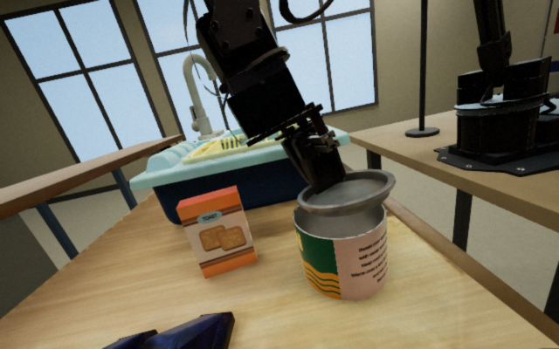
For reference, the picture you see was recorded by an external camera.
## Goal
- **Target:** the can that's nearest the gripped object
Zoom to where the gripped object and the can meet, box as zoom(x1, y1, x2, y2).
zoom(250, 119, 480, 349)
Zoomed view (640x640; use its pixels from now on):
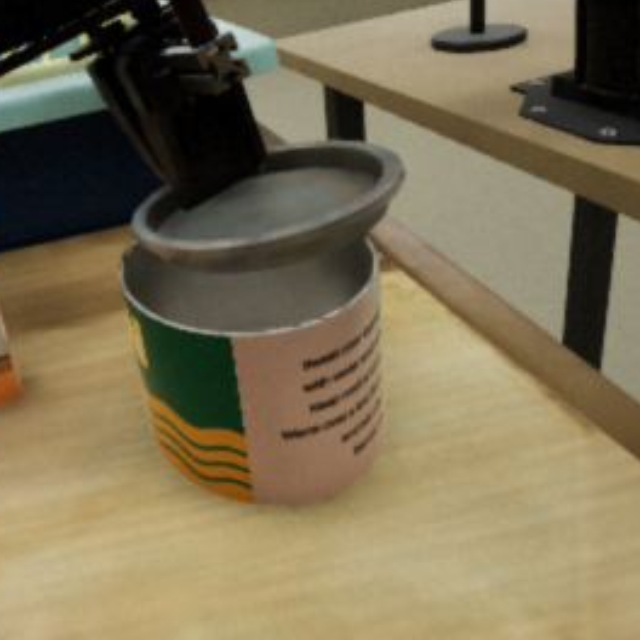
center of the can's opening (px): (240, 255)
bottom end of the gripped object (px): (265, 218)
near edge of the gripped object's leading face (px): (272, 269)
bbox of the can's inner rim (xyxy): [124, 202, 372, 331]
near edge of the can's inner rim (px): (246, 332)
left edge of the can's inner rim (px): (123, 263)
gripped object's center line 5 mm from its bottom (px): (260, 200)
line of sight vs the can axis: 59 deg
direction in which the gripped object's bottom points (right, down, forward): [0.32, 0.93, 0.19]
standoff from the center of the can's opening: 8.2 mm
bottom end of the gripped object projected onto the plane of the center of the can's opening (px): (268, 245)

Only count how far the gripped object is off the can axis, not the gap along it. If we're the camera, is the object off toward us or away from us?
away from us

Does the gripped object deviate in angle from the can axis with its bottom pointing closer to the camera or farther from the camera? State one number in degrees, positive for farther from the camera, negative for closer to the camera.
-6

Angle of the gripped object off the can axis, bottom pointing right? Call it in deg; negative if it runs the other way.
8
